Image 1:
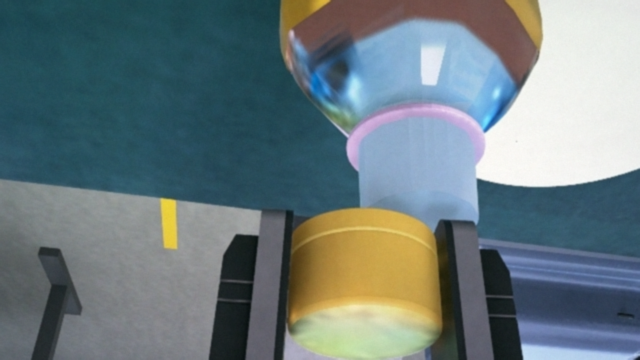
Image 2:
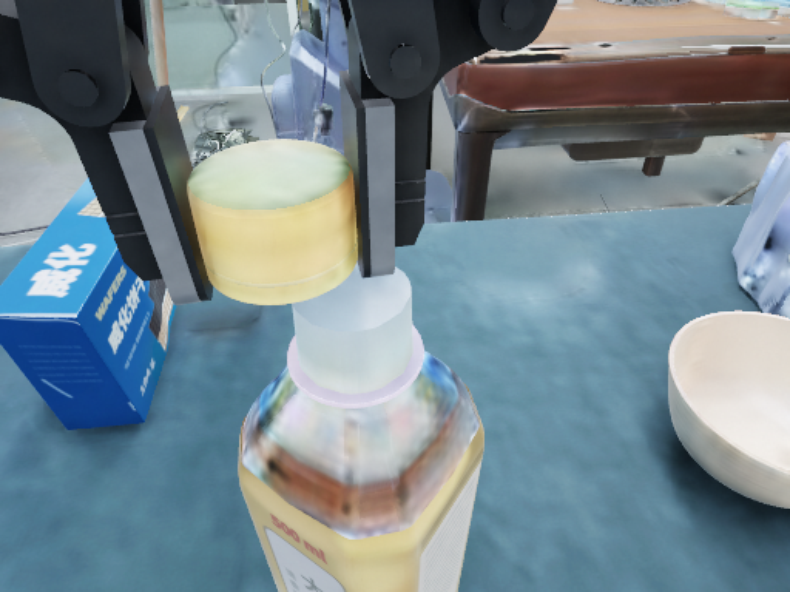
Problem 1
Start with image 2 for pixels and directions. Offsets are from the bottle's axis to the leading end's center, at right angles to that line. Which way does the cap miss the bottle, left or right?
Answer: left
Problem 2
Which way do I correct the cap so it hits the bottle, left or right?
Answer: right
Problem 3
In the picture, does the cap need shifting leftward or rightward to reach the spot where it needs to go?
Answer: It needs shifting rightward.
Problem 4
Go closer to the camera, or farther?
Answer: Closer.
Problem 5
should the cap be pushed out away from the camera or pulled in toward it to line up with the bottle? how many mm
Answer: pulled in toward the camera, 3 mm
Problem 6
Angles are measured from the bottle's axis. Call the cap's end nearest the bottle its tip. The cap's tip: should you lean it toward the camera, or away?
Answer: away
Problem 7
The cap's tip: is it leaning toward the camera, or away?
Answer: toward
